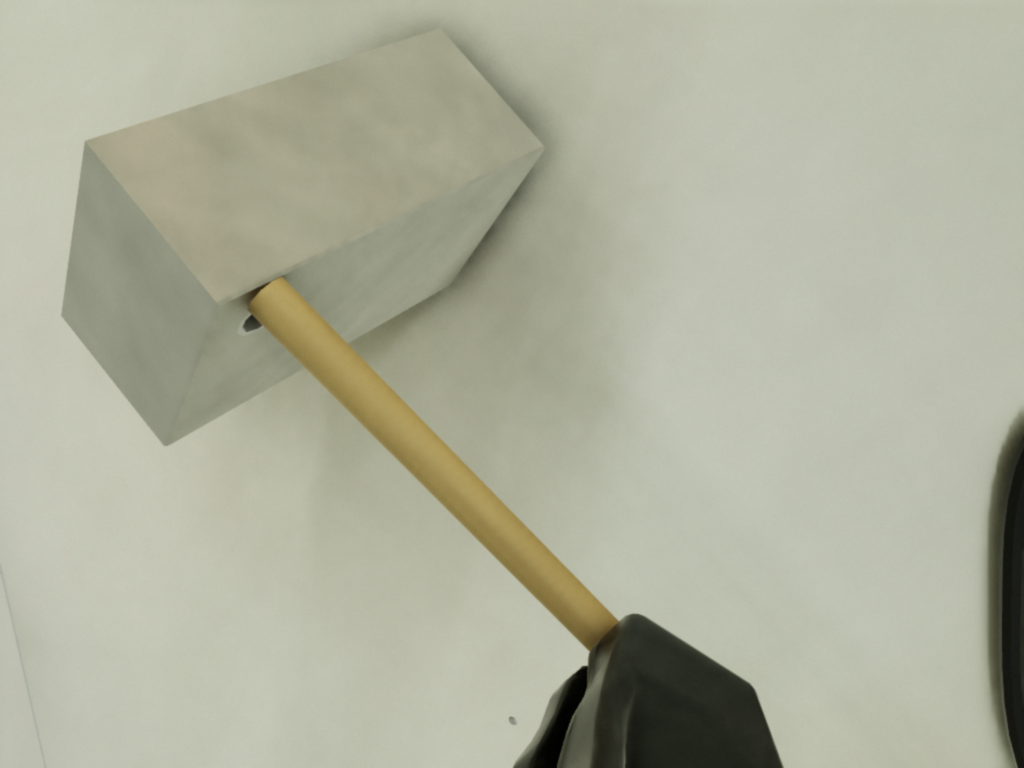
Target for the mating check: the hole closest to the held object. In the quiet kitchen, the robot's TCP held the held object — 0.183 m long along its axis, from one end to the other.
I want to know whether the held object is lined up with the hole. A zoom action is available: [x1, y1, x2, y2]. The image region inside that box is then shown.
[220, 180, 490, 450]
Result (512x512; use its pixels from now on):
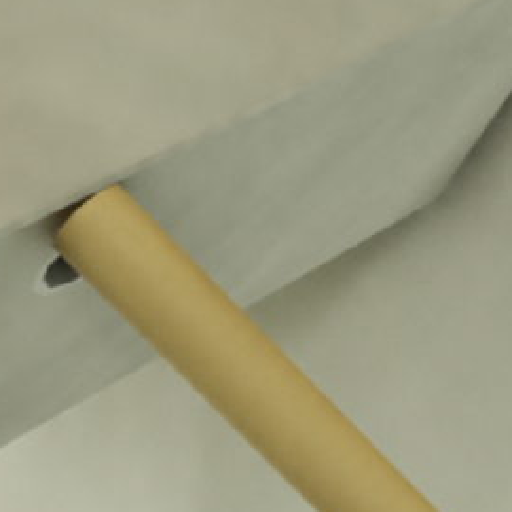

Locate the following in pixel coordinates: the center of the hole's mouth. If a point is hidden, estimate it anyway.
(84, 254)

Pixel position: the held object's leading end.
(87, 216)

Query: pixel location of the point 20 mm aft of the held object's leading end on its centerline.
(282, 414)

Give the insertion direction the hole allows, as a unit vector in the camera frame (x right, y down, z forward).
[-0.64, -0.76, 0.10]

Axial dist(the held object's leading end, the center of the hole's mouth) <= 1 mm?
Yes

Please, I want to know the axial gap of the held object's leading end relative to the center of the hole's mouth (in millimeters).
1 mm

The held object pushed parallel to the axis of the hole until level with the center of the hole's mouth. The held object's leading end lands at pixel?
(82, 211)

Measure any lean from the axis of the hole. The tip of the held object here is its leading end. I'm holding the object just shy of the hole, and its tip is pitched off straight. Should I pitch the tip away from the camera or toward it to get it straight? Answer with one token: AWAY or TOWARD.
AWAY

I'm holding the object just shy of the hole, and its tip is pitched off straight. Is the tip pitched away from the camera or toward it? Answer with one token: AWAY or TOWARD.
TOWARD

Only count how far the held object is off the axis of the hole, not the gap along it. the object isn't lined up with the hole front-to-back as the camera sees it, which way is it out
forward, toward the camera

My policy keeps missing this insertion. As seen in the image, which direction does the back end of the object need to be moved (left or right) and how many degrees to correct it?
Left, 5 degrees

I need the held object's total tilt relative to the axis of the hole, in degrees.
7°
